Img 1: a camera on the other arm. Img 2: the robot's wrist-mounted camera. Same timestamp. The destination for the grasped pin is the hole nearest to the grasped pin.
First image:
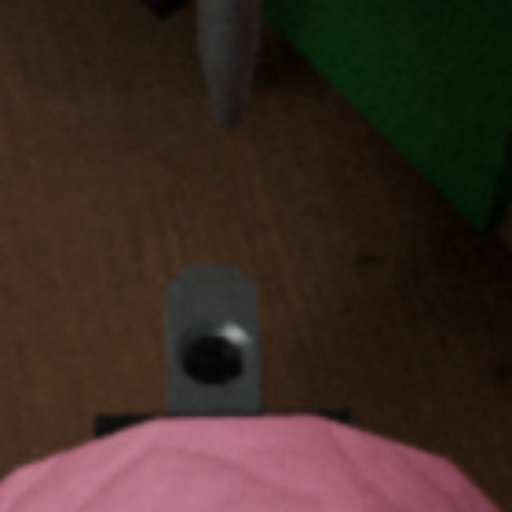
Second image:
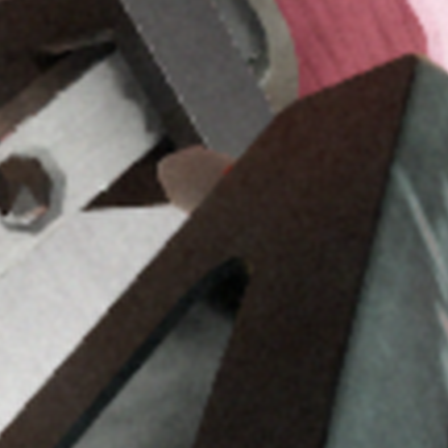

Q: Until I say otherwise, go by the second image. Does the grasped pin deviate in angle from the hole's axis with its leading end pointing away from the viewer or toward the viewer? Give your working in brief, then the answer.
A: Leading end at (169,169)
10 mm back along its center line: (214,187)
If it were straight, that would be at (241,162)
The difference has a component of 25.5 px toward the viewer
At about 9.78 px/mm, that's 25.5 / 9.78 = 2.6 mm
Its back end leans asin(2.6 / 10) = 15° that way, so its leading end points away from the viewer
So: Away
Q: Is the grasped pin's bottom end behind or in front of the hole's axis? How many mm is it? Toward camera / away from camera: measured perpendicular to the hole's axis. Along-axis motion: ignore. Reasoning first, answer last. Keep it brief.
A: The second image: leading end at (169,169), hole at (26,188)
The first image: leading end at (227,126), hole at (213,353)
Let g be the gap along the axis, d the offset away from the second image's camera, and s the offset downward in the second image
s ≈ -0.4 mm
In the second image it looks 12.4 mm out along the axis: 0.5 g + 0.87 d = 12.4
In the first image it looks 18.5 mm out along the axis: 0.73 g - 0.61 d + 0.31 s = 18.5
Solving: g = 25.3 mm, d = -0.3 mm
So: 0.3 mm in front
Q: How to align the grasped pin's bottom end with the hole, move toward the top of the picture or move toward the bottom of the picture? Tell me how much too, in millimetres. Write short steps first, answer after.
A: Leading end at (169,169), hole at (26,188)
Gap along the axis ≈ 25.4 mm
Pushed straight in, it lands at (23,184)
Its miss has a component of 4.0 px toward the top of the picture
Scale that way ≈ 9.99 px/mm
Offset = 4.0 / 9.99 = 0.4 mm
So: 0.4 mm down
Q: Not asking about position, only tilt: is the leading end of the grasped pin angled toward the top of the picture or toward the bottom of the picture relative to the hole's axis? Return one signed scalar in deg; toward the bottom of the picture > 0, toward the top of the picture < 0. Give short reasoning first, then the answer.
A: Leading end at (169,169)
10 mm back along its center line: (214,187)
If it were straight, that would be at (241,162)
The difference has a component of 22.5 px toward the bottom of the picture
At about 12.41 px/mm, that's 22.5 / 12.41 = 1.8 mm
Its back end leans asin(1.8 / 10) = 10° that way, so its leading end points toward the top of the picture
So: -10
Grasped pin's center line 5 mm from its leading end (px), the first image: (228,60)
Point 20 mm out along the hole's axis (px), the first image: (220,182)
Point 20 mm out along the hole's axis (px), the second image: (138,177)
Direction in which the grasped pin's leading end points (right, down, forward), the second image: [-0.41, -0.21, 0.89]
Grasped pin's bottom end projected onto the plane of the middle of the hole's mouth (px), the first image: (218,353)
